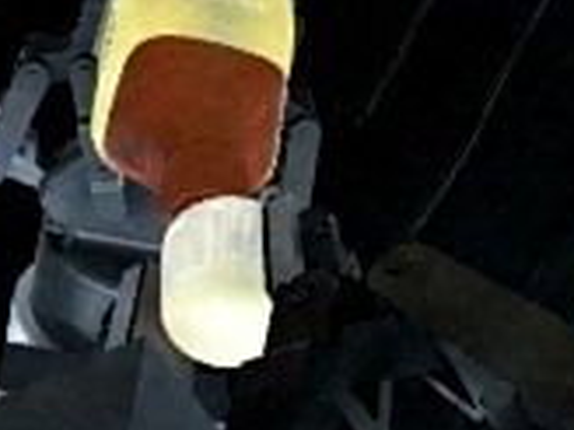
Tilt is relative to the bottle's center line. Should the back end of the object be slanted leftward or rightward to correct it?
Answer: It should be slanted rightward.

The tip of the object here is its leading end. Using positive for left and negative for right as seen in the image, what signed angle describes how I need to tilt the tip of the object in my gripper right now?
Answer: 3°

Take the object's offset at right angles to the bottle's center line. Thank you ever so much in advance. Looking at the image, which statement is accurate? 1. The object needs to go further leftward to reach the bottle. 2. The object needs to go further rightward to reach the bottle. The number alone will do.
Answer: 1

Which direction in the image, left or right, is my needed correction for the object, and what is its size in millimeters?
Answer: Left, 4.9 mm

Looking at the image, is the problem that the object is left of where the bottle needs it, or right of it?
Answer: It's right of it.

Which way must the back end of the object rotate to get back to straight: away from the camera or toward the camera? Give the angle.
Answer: Away from the camera, 6°

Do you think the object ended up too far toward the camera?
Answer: Yes
